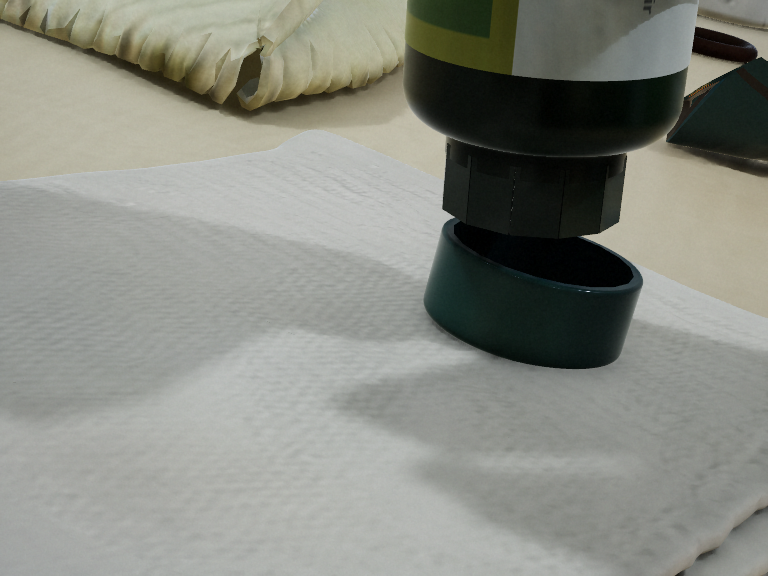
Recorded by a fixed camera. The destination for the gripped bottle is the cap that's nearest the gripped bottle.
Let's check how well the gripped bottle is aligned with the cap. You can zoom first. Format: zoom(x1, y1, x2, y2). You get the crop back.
zoom(270, 0, 730, 460)
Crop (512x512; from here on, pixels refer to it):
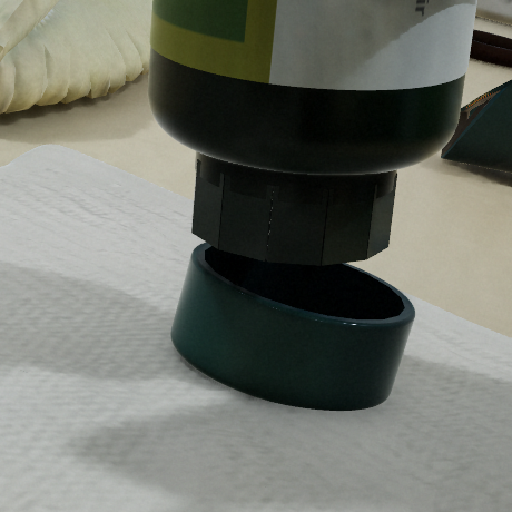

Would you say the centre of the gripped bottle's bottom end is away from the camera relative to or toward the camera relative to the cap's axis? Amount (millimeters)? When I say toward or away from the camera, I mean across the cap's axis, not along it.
Toward, 0.9 mm

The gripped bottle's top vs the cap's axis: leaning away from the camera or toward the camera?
Toward

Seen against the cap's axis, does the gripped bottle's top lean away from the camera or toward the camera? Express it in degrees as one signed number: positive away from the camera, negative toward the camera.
-3

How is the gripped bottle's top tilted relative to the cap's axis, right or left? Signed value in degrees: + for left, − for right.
10

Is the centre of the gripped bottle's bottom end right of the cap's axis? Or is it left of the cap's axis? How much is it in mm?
Left, 4.6 mm

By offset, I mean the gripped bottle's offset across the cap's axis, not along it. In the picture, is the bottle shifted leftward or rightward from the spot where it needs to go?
It's shifted leftward.

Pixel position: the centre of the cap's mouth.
(304, 280)

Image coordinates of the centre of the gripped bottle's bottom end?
(288, 231)

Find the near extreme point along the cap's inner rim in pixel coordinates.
(296, 310)

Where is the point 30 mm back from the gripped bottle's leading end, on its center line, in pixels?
(306, 53)

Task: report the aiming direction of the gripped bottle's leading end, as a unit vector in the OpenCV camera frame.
[-0.06, 0.93, 0.36]

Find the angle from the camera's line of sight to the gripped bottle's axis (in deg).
72°

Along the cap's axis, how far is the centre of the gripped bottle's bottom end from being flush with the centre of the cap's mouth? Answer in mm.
7.6 mm

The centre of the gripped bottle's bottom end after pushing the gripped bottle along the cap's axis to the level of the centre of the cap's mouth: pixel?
(276, 273)
